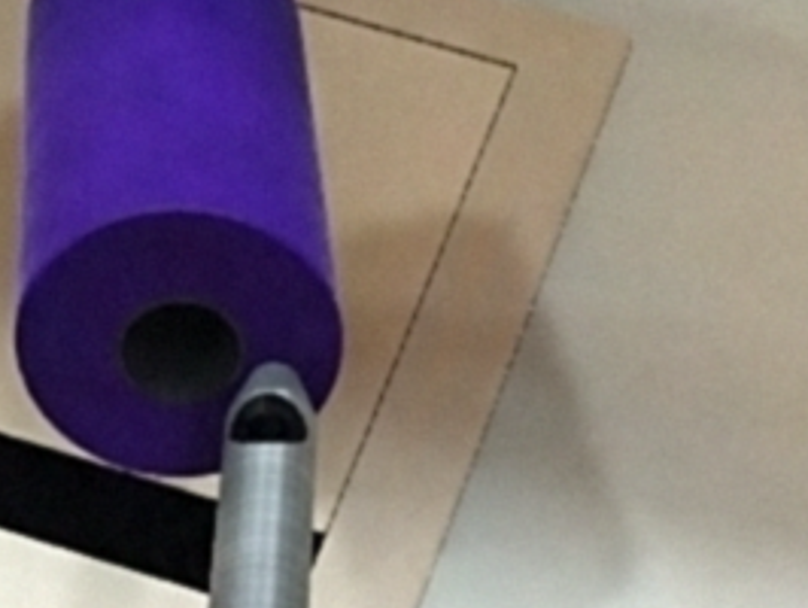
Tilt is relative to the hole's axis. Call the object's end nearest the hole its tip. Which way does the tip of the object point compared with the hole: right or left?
Right
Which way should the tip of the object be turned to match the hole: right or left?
Left
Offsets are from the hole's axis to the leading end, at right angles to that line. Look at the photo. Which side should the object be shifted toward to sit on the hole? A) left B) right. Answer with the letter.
A
